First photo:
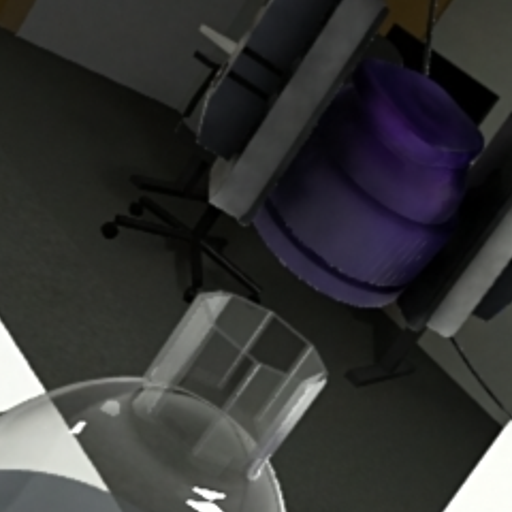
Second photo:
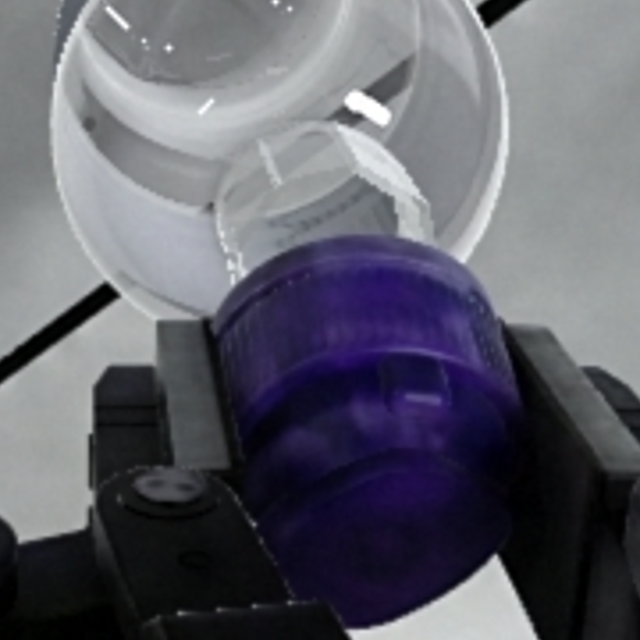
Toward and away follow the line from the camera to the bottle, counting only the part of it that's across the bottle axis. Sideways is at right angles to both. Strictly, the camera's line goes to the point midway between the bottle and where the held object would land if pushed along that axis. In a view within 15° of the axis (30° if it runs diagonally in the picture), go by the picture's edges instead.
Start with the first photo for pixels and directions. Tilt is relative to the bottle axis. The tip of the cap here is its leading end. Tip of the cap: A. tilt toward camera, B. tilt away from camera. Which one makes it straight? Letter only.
A
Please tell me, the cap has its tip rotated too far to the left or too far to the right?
Too far to the left.
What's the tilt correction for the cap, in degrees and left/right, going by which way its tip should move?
4° right
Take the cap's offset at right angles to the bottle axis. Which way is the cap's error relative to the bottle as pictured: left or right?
Left
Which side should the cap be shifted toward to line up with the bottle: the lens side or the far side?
the far side
